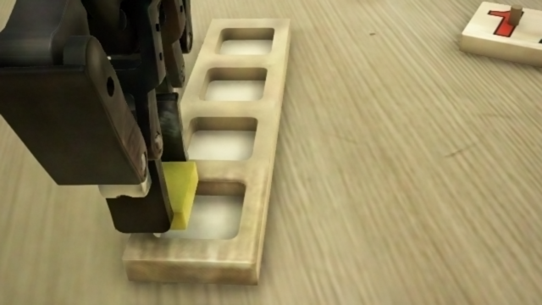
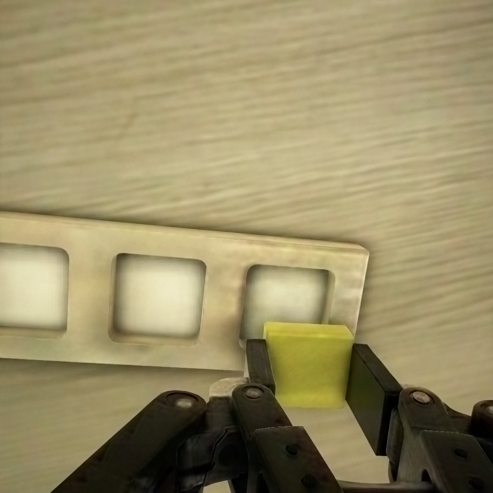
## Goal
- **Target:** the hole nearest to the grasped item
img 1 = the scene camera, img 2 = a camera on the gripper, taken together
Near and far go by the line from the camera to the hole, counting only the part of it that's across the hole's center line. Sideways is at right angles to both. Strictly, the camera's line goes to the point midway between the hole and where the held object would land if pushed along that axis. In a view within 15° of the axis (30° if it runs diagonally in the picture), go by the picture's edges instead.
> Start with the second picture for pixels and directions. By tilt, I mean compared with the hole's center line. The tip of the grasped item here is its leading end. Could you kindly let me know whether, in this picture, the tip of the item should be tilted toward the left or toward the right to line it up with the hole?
The tip should be tilted toward the left.
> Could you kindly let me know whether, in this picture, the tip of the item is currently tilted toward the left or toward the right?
The tip is tilted toward the right.
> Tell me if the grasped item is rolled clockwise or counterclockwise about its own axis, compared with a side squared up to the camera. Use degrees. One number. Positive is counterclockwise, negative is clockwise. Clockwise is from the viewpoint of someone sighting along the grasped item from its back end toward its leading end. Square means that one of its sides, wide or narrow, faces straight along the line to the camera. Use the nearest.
-26
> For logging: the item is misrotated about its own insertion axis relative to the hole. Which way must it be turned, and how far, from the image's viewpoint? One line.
clockwise 2 degrees
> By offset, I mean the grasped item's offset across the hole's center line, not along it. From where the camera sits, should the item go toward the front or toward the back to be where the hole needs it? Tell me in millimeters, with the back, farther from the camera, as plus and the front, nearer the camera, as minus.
-17.0 mm
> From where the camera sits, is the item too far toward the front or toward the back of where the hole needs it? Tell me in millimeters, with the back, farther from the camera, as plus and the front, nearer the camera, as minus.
+17.0 mm
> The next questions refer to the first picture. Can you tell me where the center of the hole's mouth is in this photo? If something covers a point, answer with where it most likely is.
[201, 208]
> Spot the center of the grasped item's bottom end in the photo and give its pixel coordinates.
[158, 204]
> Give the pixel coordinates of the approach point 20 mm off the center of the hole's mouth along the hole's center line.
[195, 173]
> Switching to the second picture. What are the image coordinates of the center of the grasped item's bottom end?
[301, 358]
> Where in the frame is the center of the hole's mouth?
[286, 310]
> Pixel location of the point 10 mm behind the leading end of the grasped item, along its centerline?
[306, 371]
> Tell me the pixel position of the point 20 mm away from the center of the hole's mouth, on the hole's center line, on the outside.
[297, 330]
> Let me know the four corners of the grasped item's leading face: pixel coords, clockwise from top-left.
[264, 320], [346, 324], [337, 394], [257, 391]
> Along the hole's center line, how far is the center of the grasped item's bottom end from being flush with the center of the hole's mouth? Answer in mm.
7.8 mm
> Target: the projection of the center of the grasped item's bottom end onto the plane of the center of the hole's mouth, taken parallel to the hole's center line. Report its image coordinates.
[297, 349]
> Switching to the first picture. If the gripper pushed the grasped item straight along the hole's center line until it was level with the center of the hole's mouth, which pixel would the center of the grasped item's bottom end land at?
[161, 217]
